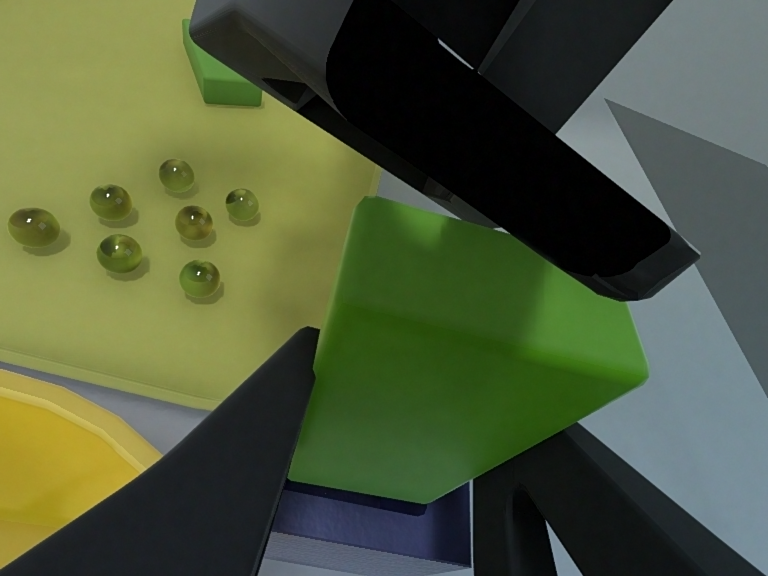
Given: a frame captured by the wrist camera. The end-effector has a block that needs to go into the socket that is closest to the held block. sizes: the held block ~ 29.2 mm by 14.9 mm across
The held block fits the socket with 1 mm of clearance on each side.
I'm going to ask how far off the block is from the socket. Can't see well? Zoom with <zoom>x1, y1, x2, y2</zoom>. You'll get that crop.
<zoom>180, 156, 600, 576</zoom>
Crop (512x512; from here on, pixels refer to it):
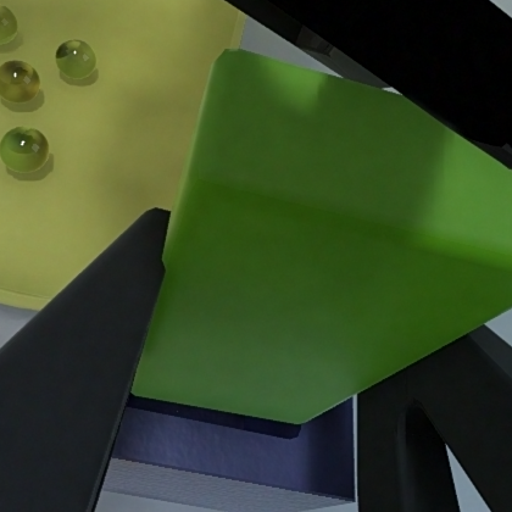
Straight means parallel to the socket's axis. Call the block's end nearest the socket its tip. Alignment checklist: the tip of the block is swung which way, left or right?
right
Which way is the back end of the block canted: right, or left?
It's canted left.
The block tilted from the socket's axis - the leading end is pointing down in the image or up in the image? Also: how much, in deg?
0°
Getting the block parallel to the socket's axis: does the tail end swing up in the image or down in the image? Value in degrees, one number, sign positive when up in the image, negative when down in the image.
0
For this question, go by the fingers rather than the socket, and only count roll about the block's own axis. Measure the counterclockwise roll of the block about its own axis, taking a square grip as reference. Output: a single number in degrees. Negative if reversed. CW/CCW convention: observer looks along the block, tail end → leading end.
1
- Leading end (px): (222,363)
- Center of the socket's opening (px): (218,369)
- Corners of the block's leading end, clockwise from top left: (145,303), (306,336), (304,427), (123,395)
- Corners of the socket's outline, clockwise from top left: (140,301), (304,340), (300,441), (113,404)
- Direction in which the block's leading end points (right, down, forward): [-0.26, 0.59, 0.76]
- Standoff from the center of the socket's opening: 3.4 mm
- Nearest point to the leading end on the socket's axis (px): (223,363)
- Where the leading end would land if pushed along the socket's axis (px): (217,369)
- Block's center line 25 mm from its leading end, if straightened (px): (276,307)
